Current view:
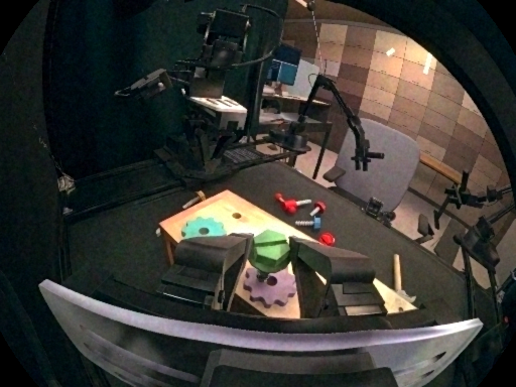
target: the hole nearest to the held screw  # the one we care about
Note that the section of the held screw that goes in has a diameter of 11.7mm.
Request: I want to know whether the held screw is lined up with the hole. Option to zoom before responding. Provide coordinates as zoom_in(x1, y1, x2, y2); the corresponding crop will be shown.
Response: zoom_in(200, 210, 310, 320)
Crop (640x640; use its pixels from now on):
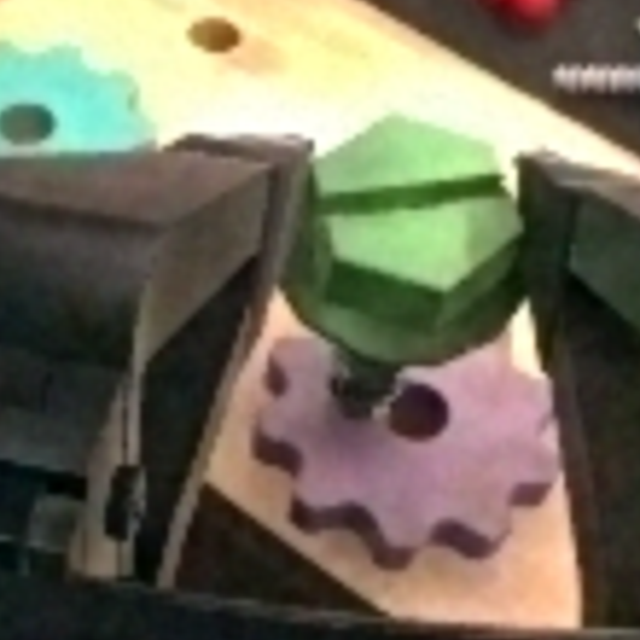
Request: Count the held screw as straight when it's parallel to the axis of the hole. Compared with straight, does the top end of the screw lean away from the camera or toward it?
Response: toward
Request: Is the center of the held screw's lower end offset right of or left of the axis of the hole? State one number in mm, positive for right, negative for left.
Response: -9.6
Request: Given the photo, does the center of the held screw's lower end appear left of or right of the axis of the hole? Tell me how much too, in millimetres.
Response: left, 9.6 mm
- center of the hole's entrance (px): x=414, y=409
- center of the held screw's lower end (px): x=358, y=392
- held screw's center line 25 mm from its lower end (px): x=378, y=321
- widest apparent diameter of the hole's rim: 72 px
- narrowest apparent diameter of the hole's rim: 57 px
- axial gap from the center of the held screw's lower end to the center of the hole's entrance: 3.6 mm
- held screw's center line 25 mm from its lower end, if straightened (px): x=387, y=299
